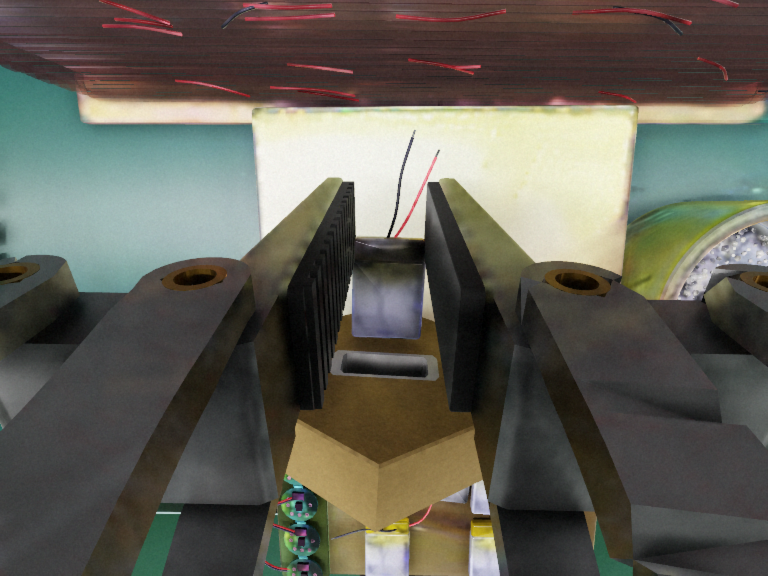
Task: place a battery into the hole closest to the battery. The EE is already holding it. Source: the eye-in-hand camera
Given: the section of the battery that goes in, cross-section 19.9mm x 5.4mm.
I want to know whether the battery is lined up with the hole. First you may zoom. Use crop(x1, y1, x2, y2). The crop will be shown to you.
crop(210, 50, 570, 410)
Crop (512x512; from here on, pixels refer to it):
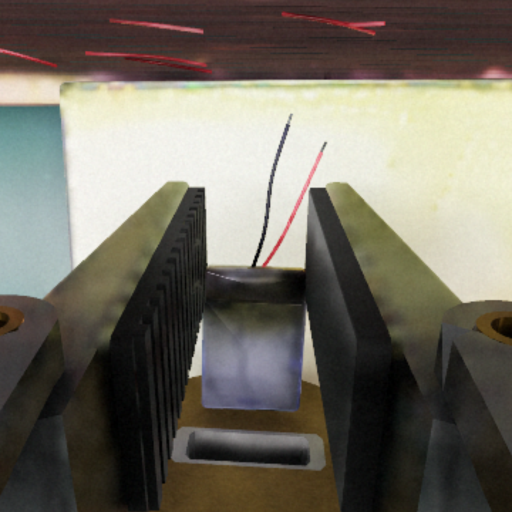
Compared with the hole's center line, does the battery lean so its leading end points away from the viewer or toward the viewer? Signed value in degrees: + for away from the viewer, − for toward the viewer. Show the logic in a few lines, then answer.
If it were straight, the battery would be seen about 56° from end-on
It's seen about 64° from end-on
Its rear end leans 64 - 56 = 8° away from the viewer, so its leading end points toward the viewer
Answer: -8
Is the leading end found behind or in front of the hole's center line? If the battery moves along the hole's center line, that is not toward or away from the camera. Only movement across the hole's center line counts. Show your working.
Leading end at (250, 405), hole at (248, 447)
Gap along the axis ≈ 1.7 mm
Pushed straight in, it lands at (250, 412)
Its miss has a component of 34.7 px away from the viewer
Scale that way ≈ 3.02 px/mm
Offset = 34.7 / 3.02 = 11.5 mm
Answer: Behind
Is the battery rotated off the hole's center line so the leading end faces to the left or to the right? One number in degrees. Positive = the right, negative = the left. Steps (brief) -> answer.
Leading end at (250, 405)
50 mm back along its center line: (261, 151)
If it were straight, that would be at (263, 156)
The difference has a component of 2.6 px to the left
At about 5.8 px/mm, that's 2.6 / 5.8 = 0.4 mm
Its rear end leans asin(0.4 / 50) = 0° that way
Answer: 0
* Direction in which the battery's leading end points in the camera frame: [-0.04, 0.94, 0.33]
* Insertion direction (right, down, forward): [-0.04, 0.88, 0.46]
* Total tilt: 9 deg
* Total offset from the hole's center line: 11.5 mm
